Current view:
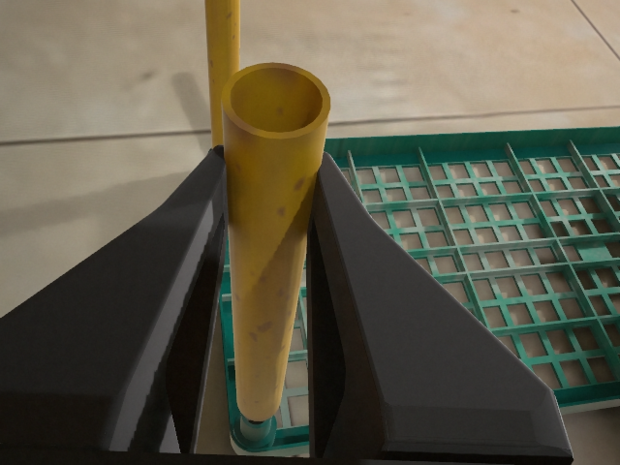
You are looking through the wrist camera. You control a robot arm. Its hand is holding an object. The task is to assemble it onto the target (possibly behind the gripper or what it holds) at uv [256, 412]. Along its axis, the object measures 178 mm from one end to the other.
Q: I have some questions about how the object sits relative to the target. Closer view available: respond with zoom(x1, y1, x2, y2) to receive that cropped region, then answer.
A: zoom(180, 320, 320, 460)
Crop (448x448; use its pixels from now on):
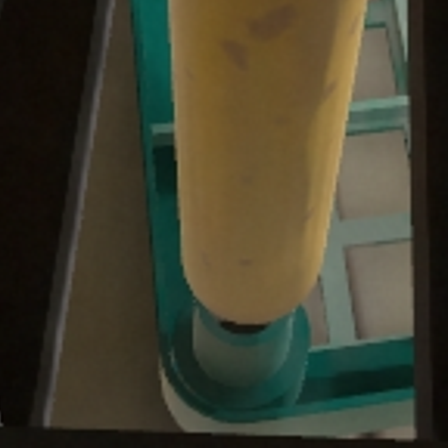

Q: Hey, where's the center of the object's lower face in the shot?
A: [252, 253]

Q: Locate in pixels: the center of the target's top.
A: [245, 296]

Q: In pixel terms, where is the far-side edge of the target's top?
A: [250, 248]

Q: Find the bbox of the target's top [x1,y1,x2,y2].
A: [196, 249, 295, 347]

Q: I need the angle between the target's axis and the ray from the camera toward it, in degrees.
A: 17 degrees

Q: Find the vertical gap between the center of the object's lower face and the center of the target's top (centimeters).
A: 3.5 cm

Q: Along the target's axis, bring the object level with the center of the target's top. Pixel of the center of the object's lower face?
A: [245, 326]

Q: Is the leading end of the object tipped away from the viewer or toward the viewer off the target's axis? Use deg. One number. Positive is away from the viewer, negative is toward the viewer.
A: 2

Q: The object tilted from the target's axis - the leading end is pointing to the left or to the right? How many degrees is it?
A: right, 1 degree

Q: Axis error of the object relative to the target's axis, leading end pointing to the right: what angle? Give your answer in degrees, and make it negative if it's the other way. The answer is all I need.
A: 1

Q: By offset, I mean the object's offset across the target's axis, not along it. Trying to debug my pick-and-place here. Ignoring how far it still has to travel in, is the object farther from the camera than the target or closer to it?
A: Closer

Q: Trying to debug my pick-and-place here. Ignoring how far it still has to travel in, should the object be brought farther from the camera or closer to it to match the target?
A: Farther
